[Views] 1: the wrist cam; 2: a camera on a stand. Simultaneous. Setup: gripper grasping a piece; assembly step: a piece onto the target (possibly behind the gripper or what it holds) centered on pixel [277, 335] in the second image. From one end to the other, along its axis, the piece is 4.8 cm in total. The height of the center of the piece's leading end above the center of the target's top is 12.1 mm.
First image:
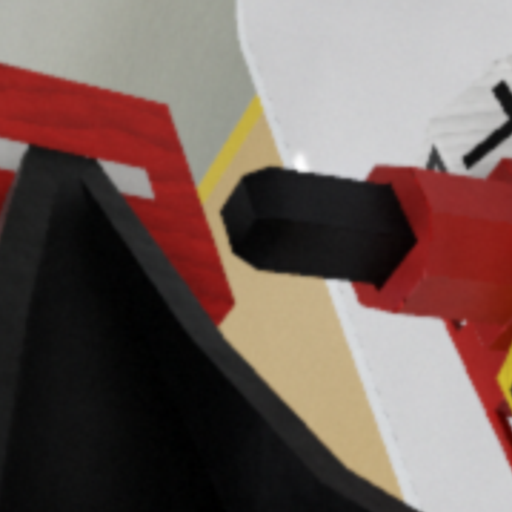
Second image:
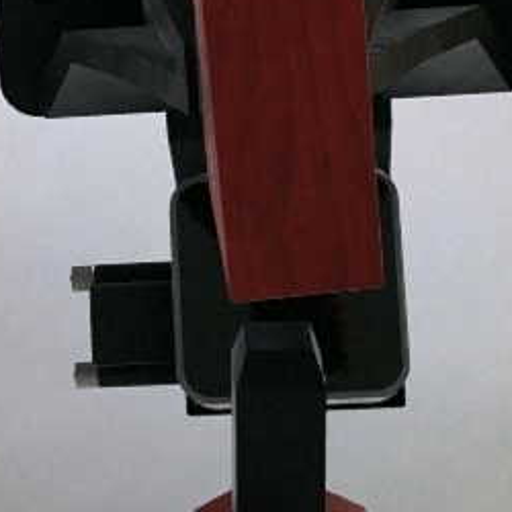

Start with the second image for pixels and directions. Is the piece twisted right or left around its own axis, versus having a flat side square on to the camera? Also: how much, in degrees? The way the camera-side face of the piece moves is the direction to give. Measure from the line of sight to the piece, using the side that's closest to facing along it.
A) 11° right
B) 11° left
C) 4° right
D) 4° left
C
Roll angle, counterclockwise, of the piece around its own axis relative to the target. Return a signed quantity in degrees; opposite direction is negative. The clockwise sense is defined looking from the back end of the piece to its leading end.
7
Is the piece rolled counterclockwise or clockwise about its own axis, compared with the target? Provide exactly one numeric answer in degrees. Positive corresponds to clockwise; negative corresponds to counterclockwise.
-7
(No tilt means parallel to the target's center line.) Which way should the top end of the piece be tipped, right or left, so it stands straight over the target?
It should be tipped right.
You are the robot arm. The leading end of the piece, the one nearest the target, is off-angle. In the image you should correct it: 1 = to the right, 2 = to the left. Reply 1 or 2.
2
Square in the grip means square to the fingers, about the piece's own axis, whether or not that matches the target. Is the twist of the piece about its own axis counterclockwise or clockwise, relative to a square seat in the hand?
Counterclockwise
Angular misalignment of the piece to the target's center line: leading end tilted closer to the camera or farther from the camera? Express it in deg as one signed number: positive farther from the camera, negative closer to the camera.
0
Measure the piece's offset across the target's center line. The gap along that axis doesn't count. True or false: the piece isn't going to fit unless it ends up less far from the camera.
True
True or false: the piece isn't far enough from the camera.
False
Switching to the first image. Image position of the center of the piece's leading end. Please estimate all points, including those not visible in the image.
(169, 238)
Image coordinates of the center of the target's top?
(237, 212)
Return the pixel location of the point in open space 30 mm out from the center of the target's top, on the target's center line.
(58, 187)
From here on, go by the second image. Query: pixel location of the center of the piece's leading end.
(290, 236)
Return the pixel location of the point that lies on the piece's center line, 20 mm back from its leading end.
(278, 93)
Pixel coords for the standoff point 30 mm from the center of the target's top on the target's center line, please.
(277, 121)
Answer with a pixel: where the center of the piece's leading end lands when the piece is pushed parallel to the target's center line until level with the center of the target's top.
(290, 318)
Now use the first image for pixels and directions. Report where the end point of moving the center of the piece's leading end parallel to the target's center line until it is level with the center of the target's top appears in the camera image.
(239, 247)
